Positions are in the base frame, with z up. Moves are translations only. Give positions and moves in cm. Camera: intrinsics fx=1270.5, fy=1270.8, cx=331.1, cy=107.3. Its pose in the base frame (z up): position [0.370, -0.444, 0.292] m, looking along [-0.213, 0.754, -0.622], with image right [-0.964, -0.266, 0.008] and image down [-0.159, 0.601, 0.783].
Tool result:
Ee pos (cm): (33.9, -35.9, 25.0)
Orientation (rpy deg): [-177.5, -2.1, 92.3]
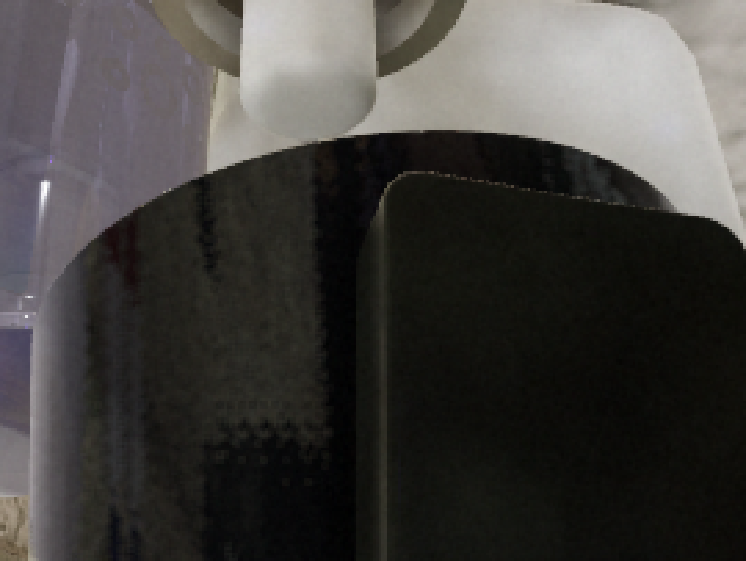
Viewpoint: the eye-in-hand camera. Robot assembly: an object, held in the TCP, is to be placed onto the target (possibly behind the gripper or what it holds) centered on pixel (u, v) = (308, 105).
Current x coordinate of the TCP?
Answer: 33.9
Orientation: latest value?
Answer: [-177.5, -2.1, 92.3]
